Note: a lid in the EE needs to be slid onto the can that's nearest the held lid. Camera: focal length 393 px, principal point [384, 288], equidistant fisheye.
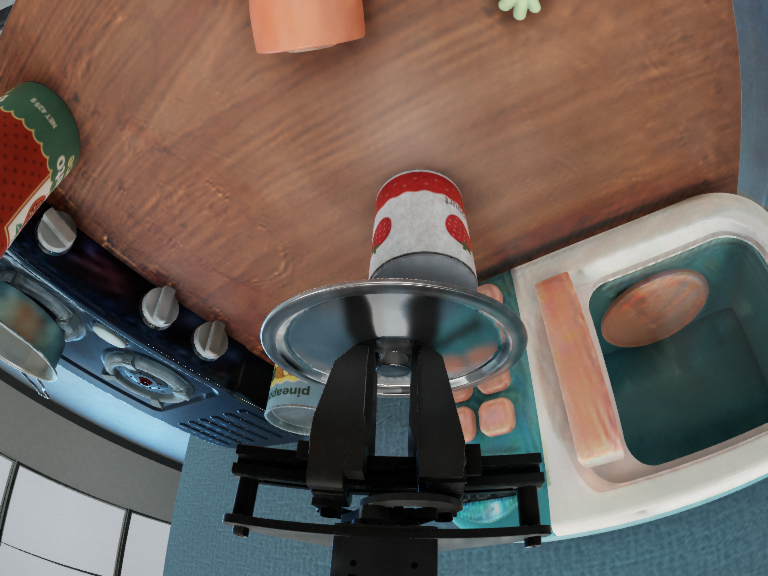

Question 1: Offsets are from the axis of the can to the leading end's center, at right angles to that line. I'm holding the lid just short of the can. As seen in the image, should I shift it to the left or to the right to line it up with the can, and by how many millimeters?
To the right, 11.5 mm
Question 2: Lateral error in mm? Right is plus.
-11.5 mm
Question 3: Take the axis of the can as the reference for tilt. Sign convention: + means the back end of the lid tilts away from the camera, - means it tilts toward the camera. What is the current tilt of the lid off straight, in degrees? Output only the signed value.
+6
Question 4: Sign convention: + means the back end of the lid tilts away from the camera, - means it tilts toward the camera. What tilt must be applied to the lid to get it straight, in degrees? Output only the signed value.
-6
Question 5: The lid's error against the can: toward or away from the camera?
Away
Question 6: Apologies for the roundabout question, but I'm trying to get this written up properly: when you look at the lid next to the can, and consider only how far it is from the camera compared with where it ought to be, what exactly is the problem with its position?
It's too far from the camera
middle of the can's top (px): [423, 295]
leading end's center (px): [393, 348]
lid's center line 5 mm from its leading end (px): [393, 360]
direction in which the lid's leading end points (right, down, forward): [0.03, -0.83, 0.56]
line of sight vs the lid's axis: 65°
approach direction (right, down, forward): [0.04, -0.76, 0.64]
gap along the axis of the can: 22.6 mm
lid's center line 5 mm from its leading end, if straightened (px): [393, 359]
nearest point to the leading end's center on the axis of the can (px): [424, 343]
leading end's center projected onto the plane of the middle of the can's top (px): [395, 301]
